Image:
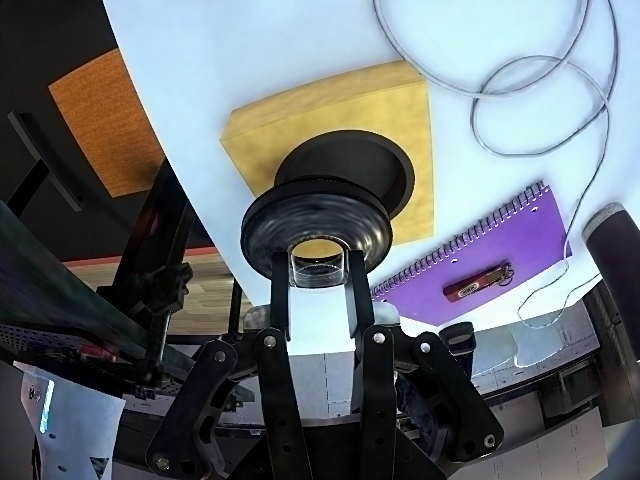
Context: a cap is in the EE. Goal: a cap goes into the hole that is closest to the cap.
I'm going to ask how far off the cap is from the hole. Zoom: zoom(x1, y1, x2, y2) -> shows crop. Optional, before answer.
zoom(190, 50, 480, 340)
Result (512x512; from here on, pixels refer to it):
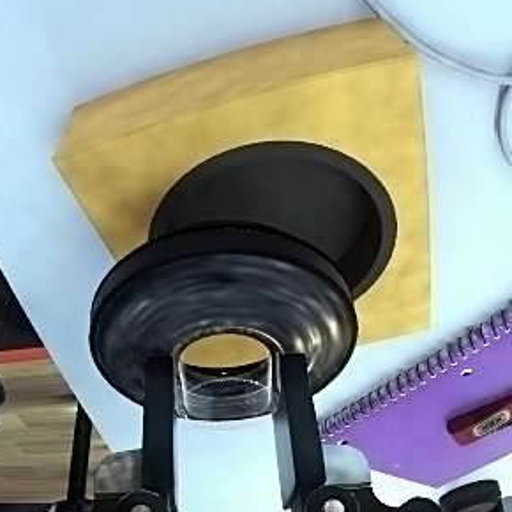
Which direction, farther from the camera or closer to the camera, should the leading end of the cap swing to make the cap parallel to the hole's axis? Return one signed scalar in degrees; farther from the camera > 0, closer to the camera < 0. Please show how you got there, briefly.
If it were straight, the cap would be seen about 49° from end-on
It's seen about 47° from end-on
Its rear end leans 49 - 47 = 2° closer to the camera, so its leading end points farther from the camera
So: -2
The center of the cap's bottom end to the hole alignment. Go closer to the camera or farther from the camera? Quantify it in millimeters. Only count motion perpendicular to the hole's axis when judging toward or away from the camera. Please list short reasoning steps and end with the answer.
Leading end at [222, 312], hole at [274, 250]
Gap along the axis ≈ 32.3 mm
Pushed straight in, it lands at [218, 242]
Its miss has a component of 14.4 px closer to the camera
Scale that way ≈ 2.12 px/mm
Offset = 14.4 / 2.12 = 6.8 mm
So: 6.8 mm farther
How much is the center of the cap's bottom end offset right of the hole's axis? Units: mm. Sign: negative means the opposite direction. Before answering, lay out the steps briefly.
Leading end at [222, 312], hole at [274, 250]
Gap along the axis ≈ 32.3 mm
Pushed straight in, it lands at [218, 242]
Its miss has a component of 55.2 px left
Scale that way ≈ 2.86 px/mm
Offset = 55.2 / 2.86 = 19.3 mm
So: -19.3
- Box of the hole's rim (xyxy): [163, 156, 381, 320]
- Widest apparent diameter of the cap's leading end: 228 px
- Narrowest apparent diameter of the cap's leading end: 158 px
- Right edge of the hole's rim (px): [382, 240]
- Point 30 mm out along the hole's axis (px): [285, 314]
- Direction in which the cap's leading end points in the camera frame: [-0.05, -0.76, 0.64]
